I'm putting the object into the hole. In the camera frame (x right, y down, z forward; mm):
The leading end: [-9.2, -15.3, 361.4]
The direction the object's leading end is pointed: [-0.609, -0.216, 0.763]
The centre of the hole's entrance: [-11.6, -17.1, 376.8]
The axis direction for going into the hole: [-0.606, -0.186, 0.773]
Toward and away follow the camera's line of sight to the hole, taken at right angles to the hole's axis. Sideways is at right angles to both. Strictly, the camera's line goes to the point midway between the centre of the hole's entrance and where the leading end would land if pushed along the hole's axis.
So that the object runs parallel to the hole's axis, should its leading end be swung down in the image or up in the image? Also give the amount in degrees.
Down, 2°
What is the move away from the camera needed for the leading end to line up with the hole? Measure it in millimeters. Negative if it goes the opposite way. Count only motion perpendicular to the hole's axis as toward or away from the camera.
7.7
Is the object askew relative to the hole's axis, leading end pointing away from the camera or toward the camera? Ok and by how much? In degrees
Toward, 1°
